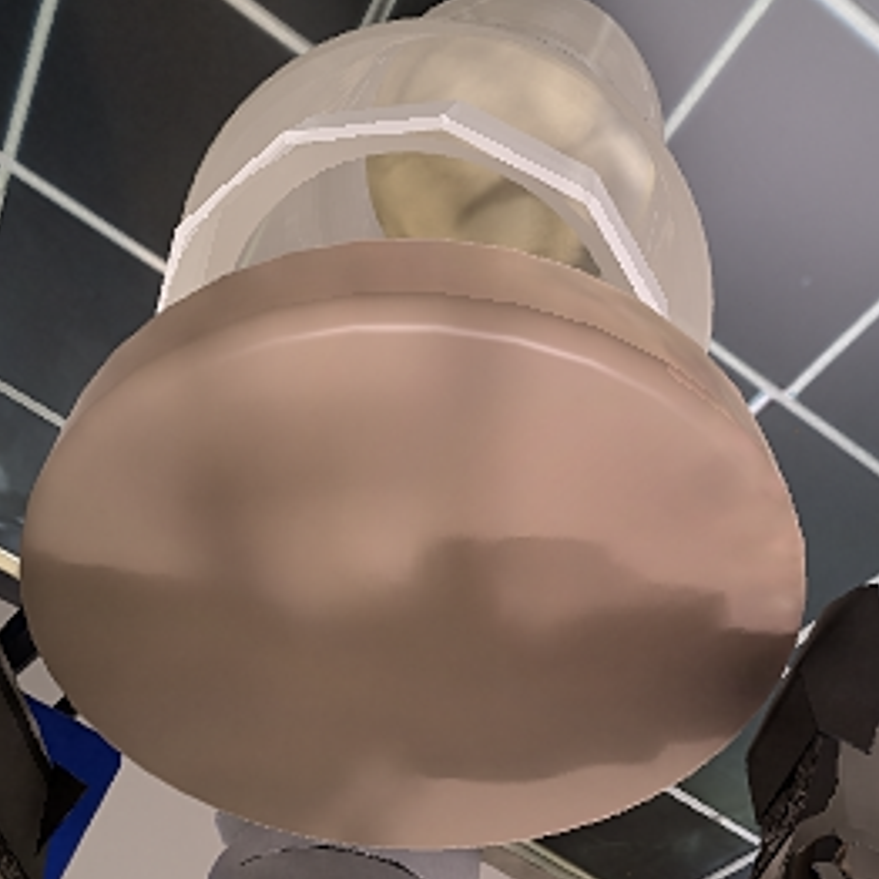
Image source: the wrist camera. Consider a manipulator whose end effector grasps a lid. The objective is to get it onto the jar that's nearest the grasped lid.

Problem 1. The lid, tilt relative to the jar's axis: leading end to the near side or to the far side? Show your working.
Leading end at (411, 577)
10 mm back along its center line: (409, 624)
If it were straight, that would be at (398, 617)
The difference has a component of 3.6 px to the far side
At about 5.2 px/mm, that's 3.6 / 5.2 = 0.7 mm
Its rear end leans asin(0.7 / 10) = 4° that way, so its leading end points to the near side
Answer: Near side

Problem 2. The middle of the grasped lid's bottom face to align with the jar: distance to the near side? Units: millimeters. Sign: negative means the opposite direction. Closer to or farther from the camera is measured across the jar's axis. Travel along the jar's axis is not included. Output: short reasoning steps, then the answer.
Leading end at (411, 577), jar at (399, 410)
Gap along the axis ≈ 10.2 mm
Pushed straight on, it lands at (422, 540)
Its miss has a component of 113.6 px to the far side
Scale that way ≈ 5.47 px/mm
Offset = 113.6 / 5.47 = 20.8 mm
Answer: 20.8

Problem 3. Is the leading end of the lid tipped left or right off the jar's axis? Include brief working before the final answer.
Leading end at (411, 577)
10 mm back along its center line: (409, 624)
If it were straight, that would be at (398, 617)
The difference has a component of 12.5 px right
At about 6.86 px/mm, that's 12.5 / 6.86 = 1.8 mm
Its rear end leans asin(1.8 / 10) = 10° that way, so its leading end points left
Answer: Left

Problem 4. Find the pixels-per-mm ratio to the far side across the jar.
6.1

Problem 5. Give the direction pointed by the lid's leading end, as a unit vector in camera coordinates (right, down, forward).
[0.03, -0.69, 0.73]
